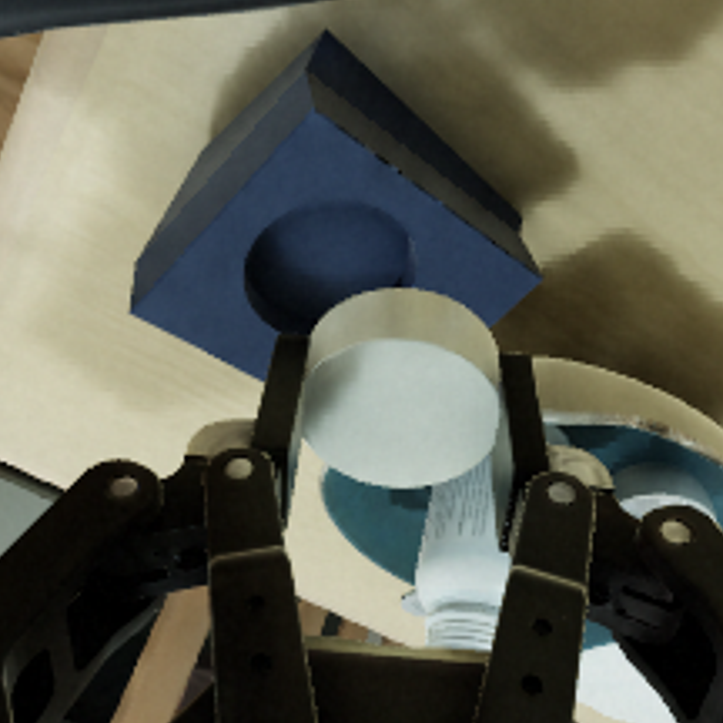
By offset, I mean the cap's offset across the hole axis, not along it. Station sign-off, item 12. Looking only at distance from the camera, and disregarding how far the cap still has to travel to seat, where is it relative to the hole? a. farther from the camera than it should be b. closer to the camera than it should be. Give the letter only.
a

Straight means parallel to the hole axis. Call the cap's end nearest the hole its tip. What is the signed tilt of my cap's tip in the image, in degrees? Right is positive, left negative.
13°

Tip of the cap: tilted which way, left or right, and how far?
13° to the right

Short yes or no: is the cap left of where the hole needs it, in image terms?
No
